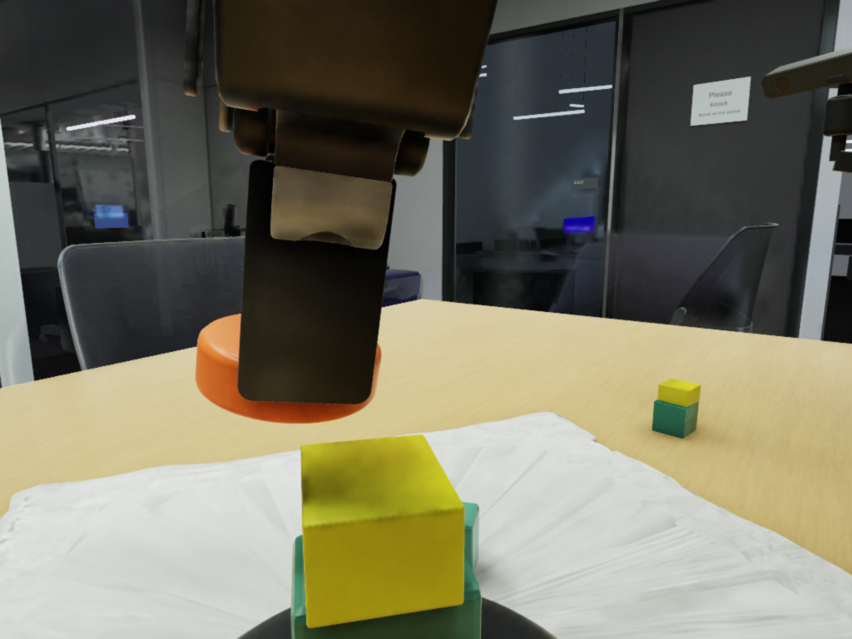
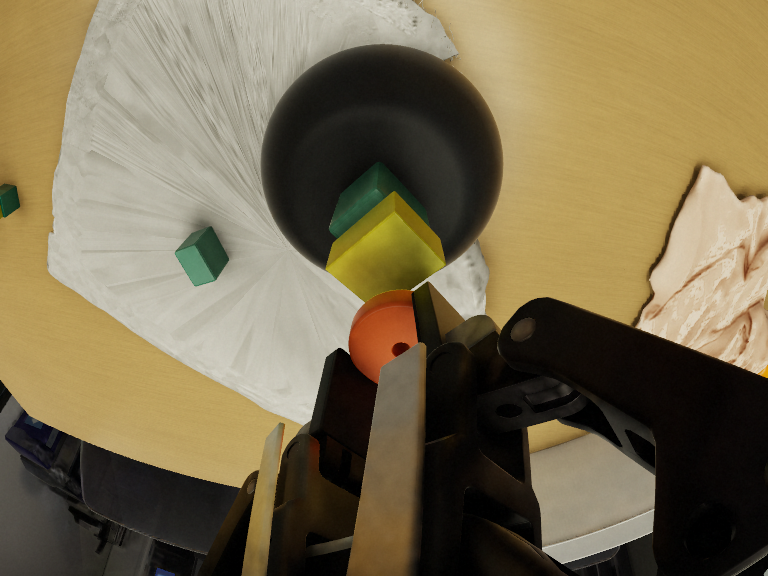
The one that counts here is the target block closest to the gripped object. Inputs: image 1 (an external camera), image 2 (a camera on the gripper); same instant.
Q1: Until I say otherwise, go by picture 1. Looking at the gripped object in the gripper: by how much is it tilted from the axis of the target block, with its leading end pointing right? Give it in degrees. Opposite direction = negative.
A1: -8
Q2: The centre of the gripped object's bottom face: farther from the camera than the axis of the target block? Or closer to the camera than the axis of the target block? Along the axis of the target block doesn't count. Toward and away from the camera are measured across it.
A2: Farther
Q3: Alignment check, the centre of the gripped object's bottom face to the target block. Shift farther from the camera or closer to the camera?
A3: Closer
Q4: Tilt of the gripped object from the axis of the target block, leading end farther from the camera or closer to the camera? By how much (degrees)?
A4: 7° farther
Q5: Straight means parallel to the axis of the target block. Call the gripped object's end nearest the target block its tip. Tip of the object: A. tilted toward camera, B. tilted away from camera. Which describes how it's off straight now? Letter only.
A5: B
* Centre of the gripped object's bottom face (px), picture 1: (288, 386)
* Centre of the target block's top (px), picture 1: (373, 471)
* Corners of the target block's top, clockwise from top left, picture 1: (299, 443), (424, 433), (466, 506), (301, 525)
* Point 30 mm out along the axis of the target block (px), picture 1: (370, 329)
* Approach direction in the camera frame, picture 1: [0.00, 0.98, 0.18]
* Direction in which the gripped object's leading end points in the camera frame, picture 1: [-0.16, 0.95, 0.27]
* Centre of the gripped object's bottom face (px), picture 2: (400, 332)
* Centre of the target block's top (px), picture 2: (385, 267)
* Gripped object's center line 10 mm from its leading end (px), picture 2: (401, 348)
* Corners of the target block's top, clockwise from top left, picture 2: (323, 269), (394, 210), (447, 265), (377, 314)
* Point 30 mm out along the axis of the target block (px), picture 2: (383, 321)
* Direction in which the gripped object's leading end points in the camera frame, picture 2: [0.03, -0.44, 0.90]
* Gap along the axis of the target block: 17.4 mm
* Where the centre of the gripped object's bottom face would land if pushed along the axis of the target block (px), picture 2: (400, 302)
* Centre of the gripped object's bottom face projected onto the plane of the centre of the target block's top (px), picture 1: (292, 464)
